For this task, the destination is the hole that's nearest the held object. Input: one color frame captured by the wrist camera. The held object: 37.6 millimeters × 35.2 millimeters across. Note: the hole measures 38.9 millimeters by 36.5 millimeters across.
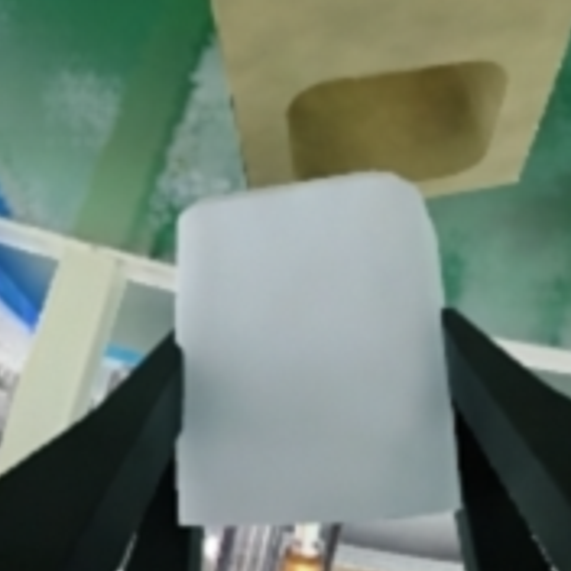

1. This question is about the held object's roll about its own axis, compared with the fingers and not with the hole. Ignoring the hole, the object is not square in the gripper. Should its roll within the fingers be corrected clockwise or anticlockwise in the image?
Clockwise

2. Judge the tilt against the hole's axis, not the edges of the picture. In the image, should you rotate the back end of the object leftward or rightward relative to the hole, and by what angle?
Rightward, 8°

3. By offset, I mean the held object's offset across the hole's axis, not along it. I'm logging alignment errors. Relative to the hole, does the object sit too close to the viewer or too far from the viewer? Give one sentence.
It sits too close to the viewer.

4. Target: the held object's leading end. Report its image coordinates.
[313, 222]

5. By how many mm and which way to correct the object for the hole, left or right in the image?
17.3 mm right

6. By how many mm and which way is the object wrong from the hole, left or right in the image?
17.3 mm left

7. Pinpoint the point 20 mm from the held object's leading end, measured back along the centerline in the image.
[320, 341]

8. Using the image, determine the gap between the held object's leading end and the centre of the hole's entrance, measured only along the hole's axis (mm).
16.4 mm

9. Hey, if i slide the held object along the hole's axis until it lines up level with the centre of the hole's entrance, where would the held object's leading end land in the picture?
[298, 140]

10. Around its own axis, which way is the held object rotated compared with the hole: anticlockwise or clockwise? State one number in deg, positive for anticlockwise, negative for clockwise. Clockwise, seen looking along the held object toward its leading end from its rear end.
15

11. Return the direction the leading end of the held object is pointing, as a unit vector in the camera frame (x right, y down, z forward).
[-0.07, -0.88, 0.47]

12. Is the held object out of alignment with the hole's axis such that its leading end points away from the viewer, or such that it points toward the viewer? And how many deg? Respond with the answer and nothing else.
Toward, 5 degrees

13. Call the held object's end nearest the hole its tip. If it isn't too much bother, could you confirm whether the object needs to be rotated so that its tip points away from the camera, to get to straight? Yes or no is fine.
Yes

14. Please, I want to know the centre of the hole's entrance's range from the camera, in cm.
13.3 cm

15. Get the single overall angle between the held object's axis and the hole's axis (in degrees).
9 degrees
